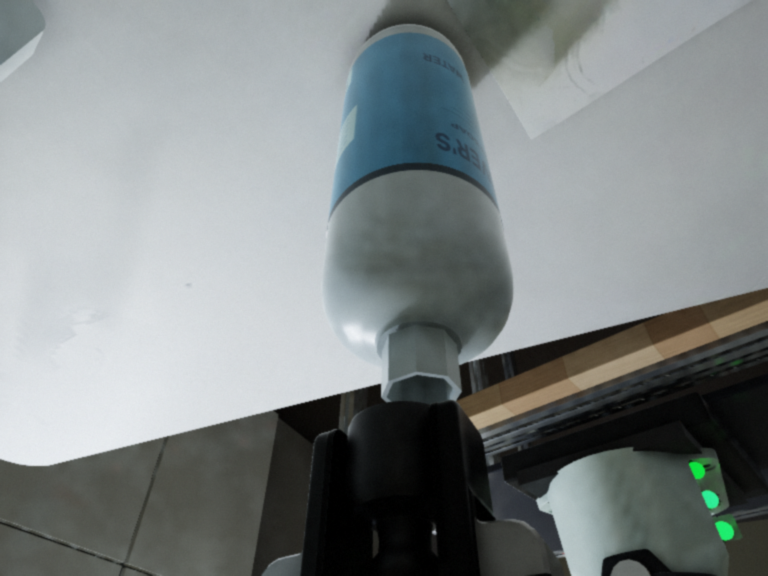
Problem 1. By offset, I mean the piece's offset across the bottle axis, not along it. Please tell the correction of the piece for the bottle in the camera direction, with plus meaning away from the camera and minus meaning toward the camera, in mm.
+4.2 mm
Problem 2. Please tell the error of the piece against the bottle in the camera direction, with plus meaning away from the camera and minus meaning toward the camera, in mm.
-4.2 mm
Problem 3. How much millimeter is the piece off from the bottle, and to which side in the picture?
5.5 mm to the left
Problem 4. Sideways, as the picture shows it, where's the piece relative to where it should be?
Too far left
